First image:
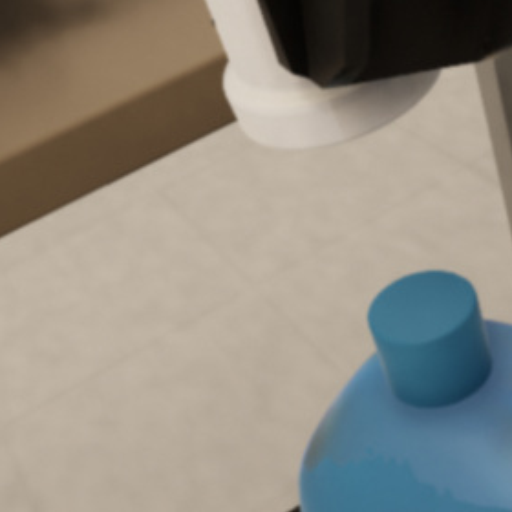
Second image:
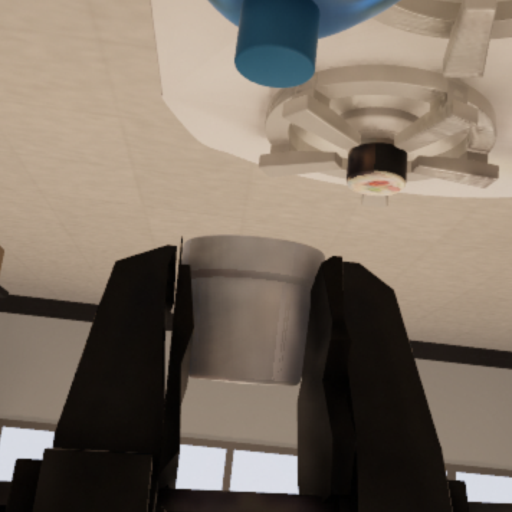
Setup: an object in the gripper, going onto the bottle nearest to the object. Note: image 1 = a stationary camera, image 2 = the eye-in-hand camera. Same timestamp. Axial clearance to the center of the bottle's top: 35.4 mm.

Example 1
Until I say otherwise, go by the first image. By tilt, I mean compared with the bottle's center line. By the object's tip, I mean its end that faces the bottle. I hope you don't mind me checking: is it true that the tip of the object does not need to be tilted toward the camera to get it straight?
No

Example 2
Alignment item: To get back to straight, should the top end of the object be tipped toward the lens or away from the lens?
The top end should be tipped 3.4° away from the lens.

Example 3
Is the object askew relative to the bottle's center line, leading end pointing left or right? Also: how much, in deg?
Right, 4.1 deg
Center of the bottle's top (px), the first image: [420, 304]
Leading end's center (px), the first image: [341, 85]
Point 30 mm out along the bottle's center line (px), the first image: [366, 117]
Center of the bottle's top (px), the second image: [274, 68]
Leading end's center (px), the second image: [254, 249]
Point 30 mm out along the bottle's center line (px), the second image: [257, 217]
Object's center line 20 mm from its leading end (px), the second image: [245, 361]
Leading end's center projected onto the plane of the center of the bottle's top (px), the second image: [274, 74]
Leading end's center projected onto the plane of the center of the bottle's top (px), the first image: [410, 311]

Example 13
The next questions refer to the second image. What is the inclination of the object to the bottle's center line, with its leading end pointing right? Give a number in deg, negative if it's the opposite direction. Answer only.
-1.4
